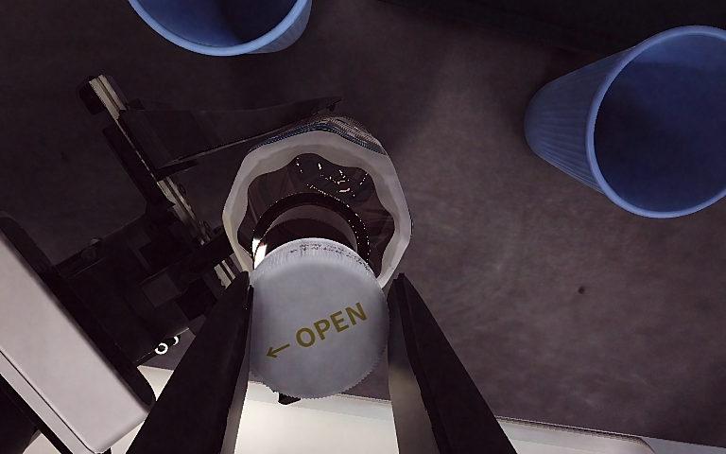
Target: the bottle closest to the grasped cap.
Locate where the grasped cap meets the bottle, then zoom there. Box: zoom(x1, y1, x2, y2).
zoom(170, 140, 430, 400)
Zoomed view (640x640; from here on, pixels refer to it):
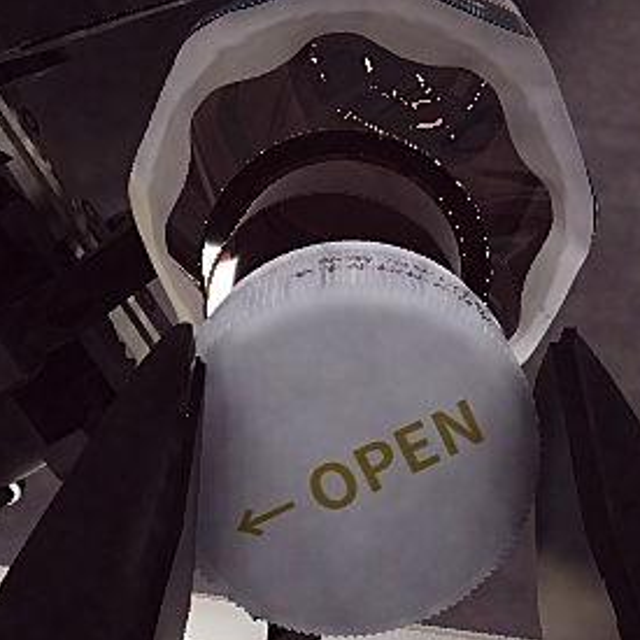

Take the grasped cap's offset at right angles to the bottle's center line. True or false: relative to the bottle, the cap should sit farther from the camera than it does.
False

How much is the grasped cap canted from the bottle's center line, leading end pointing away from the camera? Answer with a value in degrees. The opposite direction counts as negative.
5.7

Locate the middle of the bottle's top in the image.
(332,317)

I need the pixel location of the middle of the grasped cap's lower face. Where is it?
(350,399)

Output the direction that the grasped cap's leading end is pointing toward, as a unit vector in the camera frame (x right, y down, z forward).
[-0.14, -0.19, 0.97]

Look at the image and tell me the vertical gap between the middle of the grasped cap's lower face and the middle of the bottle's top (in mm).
5.4 mm

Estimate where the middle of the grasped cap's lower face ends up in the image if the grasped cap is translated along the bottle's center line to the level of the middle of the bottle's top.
(355,375)

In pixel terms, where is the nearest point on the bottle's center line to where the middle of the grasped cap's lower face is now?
(326,338)

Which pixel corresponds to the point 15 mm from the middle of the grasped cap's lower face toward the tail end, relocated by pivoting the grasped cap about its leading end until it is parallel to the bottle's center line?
(334,483)
